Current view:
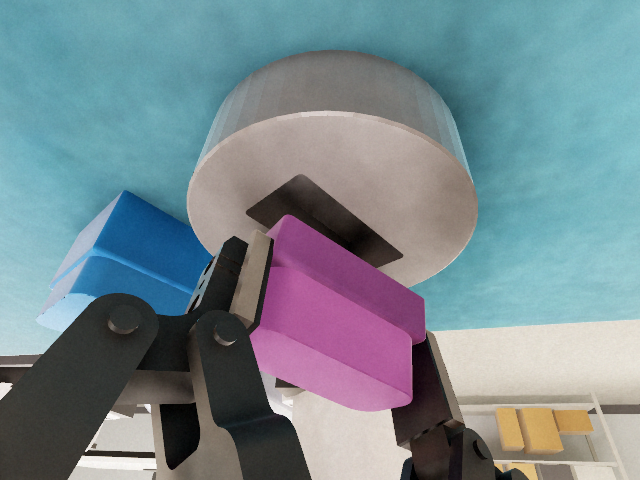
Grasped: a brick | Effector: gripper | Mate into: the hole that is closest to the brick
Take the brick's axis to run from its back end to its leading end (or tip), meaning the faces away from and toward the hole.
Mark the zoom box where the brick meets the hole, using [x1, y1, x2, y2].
[190, 90, 490, 390]
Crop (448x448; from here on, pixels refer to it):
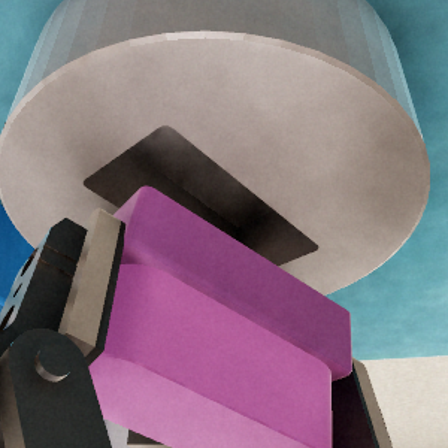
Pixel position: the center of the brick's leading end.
(217, 280)
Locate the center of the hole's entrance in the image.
(208, 217)
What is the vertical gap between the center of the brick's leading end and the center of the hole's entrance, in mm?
20.9
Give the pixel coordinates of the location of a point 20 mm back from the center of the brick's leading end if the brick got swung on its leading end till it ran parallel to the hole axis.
(215, 353)
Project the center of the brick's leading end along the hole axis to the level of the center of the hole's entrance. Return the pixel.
(219, 216)
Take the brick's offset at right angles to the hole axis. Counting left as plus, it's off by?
-3.2 mm
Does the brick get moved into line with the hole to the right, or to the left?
left
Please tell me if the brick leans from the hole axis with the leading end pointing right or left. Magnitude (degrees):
6 degrees right
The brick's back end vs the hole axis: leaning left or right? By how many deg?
6 degrees left
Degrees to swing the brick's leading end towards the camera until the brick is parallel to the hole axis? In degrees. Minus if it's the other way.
5
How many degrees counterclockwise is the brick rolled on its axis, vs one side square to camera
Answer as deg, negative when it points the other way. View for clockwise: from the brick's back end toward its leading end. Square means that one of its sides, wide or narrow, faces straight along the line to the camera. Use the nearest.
-32
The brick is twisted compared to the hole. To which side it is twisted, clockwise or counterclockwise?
Counterclockwise
